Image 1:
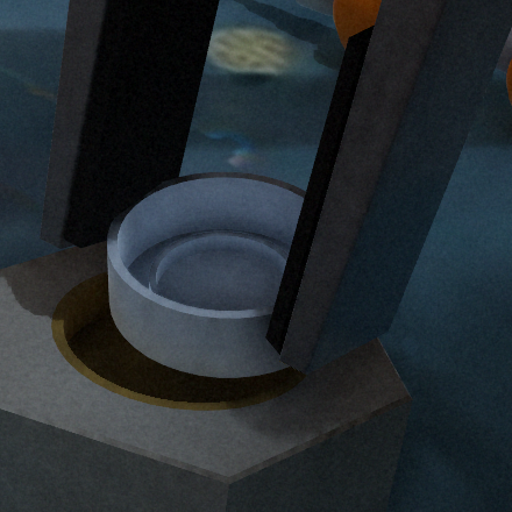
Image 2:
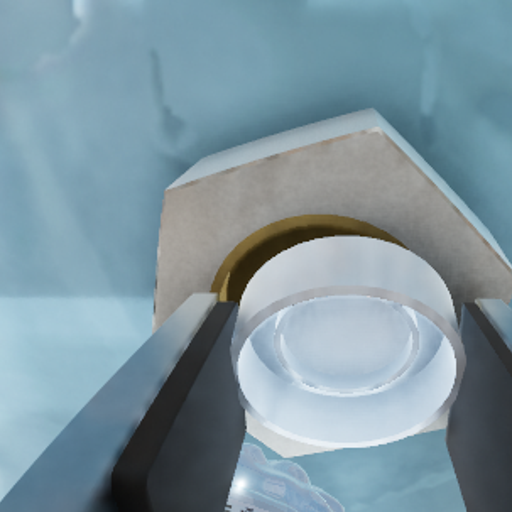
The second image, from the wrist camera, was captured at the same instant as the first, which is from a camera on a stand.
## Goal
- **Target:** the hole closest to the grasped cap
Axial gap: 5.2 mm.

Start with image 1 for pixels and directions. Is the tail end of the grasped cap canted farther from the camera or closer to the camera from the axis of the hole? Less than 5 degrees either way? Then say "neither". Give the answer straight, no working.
closer
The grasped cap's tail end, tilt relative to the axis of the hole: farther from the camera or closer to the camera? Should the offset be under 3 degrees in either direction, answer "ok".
closer
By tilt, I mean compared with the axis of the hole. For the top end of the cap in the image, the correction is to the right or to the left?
right
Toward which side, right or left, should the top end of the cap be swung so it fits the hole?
right
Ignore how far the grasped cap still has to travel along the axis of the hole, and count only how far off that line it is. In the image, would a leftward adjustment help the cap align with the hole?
Yes
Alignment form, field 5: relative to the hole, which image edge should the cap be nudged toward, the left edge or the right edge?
Left edge
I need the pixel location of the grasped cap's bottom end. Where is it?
(223, 302)
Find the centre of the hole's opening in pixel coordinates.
(183, 330)
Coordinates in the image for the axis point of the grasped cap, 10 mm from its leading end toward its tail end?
(225, 250)
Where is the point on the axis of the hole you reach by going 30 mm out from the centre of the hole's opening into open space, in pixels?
(204, 151)
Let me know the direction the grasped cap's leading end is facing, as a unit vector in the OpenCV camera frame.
[0.07, 0.77, 0.63]
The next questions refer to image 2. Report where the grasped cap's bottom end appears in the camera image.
(346, 323)
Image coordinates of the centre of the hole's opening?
(322, 325)
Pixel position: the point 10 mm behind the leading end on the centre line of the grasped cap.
(346, 370)
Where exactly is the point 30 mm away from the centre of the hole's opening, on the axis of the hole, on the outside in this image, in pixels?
(309, 452)
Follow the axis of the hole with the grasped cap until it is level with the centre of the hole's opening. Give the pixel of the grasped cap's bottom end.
(346, 307)
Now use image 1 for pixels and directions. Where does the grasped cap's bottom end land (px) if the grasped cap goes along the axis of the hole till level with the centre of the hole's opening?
(219, 332)
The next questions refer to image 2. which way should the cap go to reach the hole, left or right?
left
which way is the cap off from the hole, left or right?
right
